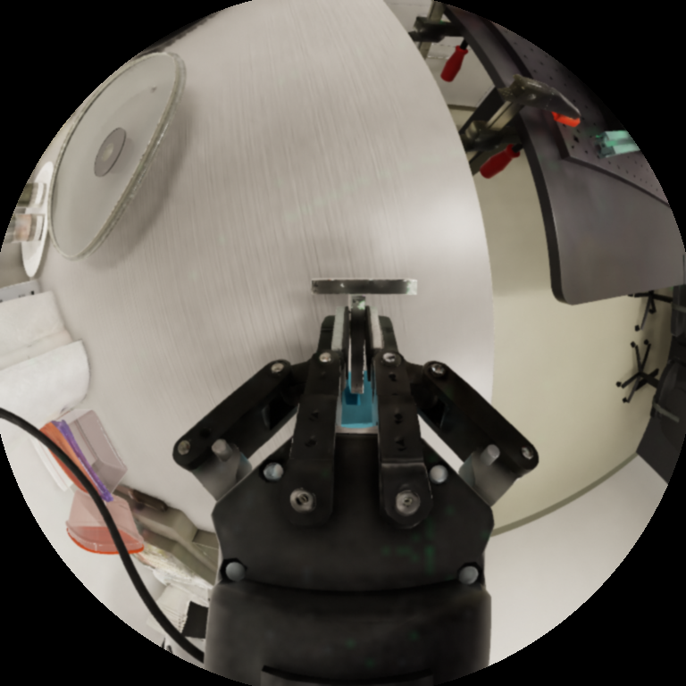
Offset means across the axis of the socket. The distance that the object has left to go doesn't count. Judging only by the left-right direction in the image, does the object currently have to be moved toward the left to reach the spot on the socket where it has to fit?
Yes
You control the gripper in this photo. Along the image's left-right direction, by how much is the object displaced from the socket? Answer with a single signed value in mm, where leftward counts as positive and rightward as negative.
-2.3 mm
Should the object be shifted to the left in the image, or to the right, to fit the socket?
It should be shifted to the left.
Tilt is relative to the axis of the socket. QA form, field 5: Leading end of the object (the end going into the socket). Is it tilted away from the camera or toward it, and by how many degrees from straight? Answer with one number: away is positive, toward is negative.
-23.4°
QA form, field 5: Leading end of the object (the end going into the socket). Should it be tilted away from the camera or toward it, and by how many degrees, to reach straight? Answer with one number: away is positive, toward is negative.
23.4°
